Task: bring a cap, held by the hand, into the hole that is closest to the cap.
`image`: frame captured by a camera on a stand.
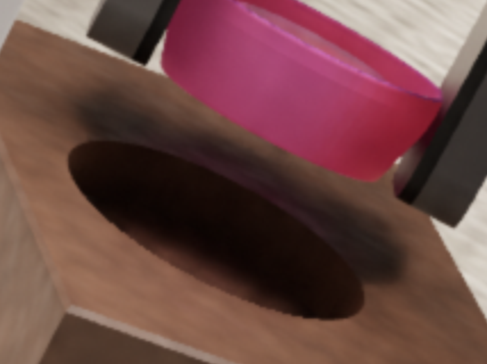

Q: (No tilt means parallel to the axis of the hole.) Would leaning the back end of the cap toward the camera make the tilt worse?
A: No

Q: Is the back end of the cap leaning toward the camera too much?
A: No

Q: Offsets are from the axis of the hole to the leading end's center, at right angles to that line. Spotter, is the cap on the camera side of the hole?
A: No

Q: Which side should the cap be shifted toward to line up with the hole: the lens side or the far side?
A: the lens side

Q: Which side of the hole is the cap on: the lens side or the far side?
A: the far side
